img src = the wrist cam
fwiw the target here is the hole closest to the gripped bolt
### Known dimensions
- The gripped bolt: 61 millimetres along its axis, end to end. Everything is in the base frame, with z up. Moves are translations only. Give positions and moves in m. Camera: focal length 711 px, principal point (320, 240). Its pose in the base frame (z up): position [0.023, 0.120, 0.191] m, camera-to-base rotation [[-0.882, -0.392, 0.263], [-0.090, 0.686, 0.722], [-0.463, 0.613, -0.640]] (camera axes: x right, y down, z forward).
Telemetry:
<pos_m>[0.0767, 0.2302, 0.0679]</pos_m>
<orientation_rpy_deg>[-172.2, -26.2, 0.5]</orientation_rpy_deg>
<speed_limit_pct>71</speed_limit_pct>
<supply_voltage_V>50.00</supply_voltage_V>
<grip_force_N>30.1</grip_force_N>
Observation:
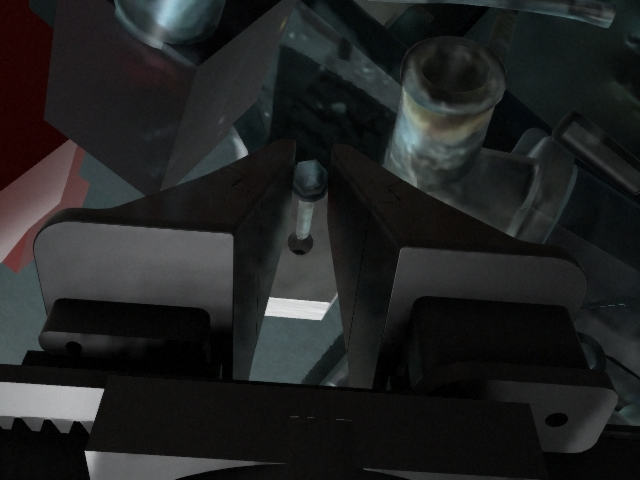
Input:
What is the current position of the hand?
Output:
[0.0767, 0.2302, 0.0679]

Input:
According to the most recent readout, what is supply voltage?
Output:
50.00 V

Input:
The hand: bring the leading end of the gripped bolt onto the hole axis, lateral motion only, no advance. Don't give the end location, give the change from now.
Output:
[-0.0003, 0.0008, 0.0014]

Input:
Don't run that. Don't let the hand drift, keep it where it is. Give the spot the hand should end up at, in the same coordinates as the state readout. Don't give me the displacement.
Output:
[0.0767, 0.2302, 0.0679]
